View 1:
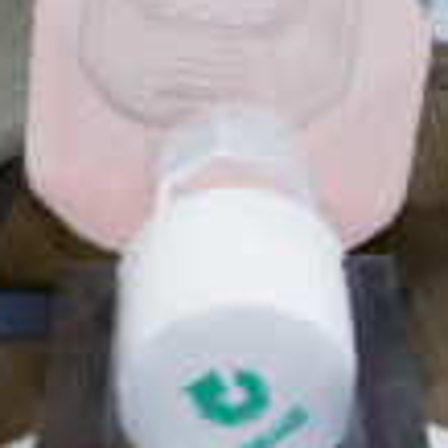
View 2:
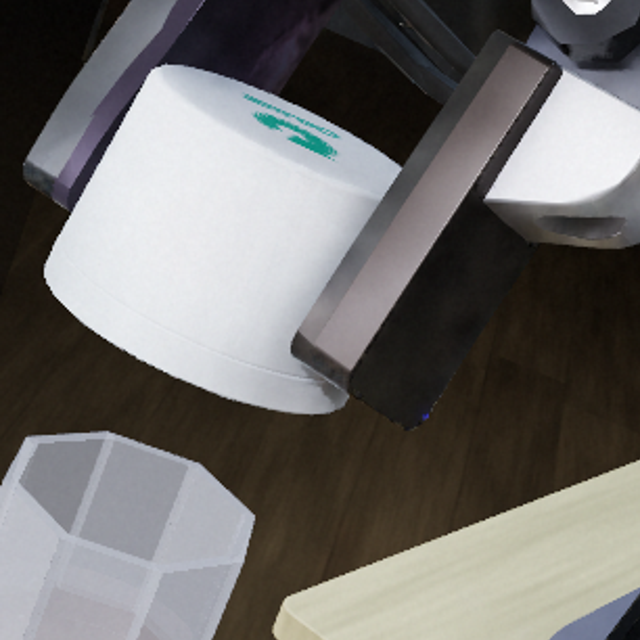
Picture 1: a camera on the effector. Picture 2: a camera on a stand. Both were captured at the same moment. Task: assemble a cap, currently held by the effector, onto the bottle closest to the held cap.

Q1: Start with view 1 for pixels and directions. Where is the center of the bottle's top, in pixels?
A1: (233, 225)
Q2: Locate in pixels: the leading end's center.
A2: (233, 286)
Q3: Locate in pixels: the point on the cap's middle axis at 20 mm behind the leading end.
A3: (237, 384)
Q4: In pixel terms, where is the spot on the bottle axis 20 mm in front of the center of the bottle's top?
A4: (235, 284)
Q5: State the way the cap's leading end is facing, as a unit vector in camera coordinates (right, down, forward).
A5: [-0.06, -0.38, 0.92]
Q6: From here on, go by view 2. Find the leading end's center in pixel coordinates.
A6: (199, 334)
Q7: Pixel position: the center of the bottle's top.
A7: (133, 498)
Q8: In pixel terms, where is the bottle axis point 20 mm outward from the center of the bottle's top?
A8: (195, 336)
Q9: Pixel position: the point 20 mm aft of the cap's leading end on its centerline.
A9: (280, 160)
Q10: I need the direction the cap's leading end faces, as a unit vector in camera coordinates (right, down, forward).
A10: [-0.46, 0.86, 0.21]
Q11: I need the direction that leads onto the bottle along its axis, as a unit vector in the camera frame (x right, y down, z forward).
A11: [-0.41, 0.85, 0.33]
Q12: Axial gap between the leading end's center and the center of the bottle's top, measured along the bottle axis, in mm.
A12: 20.4 mm
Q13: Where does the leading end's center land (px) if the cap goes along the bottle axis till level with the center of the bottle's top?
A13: (135, 499)
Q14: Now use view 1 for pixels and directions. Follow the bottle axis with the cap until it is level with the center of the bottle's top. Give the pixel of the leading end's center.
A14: (231, 225)
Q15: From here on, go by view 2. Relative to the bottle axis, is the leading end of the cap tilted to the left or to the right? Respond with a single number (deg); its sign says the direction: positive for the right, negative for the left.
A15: -4
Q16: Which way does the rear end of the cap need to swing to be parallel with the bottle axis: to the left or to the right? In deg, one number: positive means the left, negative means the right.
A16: 4
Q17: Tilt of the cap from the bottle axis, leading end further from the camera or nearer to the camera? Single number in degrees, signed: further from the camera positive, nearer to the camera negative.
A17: -6
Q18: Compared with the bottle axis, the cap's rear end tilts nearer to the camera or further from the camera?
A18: Further
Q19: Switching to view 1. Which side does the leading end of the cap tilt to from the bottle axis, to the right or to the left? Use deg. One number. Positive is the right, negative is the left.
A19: 0
